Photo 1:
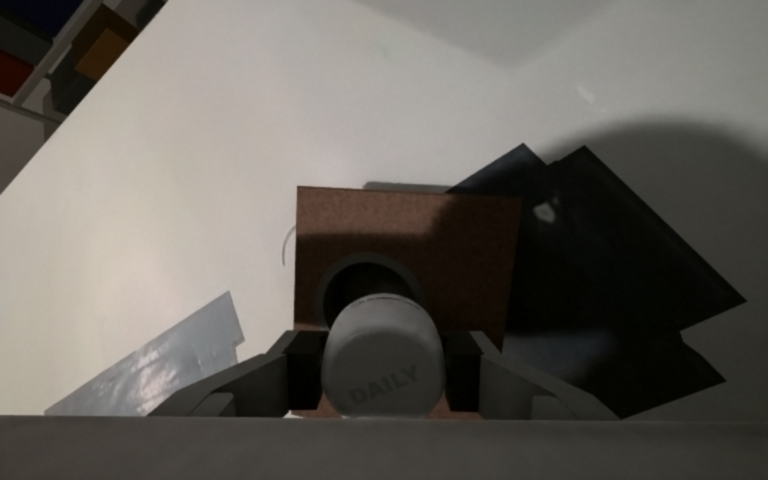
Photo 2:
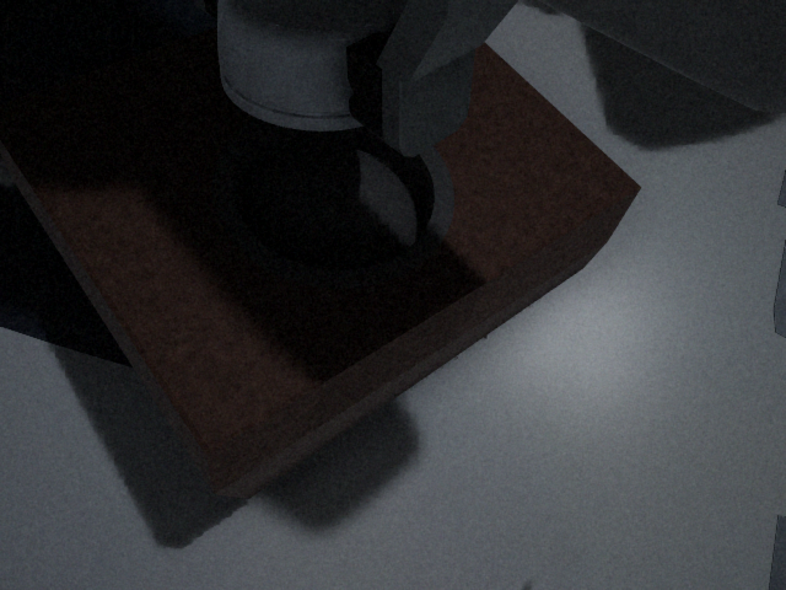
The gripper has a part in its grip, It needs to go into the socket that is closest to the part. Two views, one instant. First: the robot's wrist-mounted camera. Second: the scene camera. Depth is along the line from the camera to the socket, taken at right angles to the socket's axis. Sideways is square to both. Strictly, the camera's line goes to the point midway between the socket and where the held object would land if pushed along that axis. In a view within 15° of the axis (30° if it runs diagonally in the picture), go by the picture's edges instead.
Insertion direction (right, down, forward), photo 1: [0.19, -0.10, 0.98]
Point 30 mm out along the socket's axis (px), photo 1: (346, 343)
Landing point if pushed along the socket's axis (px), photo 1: (393, 318)
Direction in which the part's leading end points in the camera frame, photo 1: [0.01, -0.19, 0.98]
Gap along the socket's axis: 0.0218 m
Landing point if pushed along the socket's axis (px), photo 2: (314, 148)
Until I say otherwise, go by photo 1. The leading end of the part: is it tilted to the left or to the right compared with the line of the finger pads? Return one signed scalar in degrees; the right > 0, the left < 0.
0
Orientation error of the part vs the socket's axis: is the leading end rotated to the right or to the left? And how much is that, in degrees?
12° left
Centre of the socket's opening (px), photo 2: (335, 186)
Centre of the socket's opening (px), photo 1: (368, 310)
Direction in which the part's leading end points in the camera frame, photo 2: [-0.07, 0.69, 0.72]
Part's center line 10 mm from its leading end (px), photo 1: (383, 361)
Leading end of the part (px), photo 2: (318, 77)
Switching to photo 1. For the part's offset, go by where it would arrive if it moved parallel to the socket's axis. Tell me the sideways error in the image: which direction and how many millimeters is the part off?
Right, 11.9 mm
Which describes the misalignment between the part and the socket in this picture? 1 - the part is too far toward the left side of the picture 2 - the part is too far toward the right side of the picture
2
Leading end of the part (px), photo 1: (383, 343)
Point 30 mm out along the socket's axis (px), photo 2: (345, 86)
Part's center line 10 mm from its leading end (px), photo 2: (318, 32)
